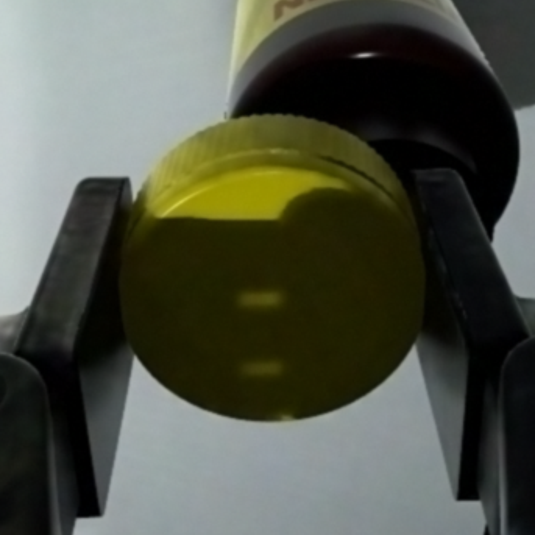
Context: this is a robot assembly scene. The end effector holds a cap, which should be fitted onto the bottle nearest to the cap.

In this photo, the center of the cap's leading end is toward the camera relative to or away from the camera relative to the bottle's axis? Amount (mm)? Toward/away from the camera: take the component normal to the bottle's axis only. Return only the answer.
toward, 4 mm
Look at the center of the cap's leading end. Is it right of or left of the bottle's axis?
left
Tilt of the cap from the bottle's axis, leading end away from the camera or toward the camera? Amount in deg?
away, 1°
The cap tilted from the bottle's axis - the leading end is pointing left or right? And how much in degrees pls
left, 1°
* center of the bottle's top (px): (386, 234)
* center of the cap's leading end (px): (272, 242)
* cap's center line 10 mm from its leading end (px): (273, 285)
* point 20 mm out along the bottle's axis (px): (405, 323)
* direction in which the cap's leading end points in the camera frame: [-0.04, -0.40, 0.92]
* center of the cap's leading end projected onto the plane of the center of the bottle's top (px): (272, 220)
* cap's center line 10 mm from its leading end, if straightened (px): (272, 286)
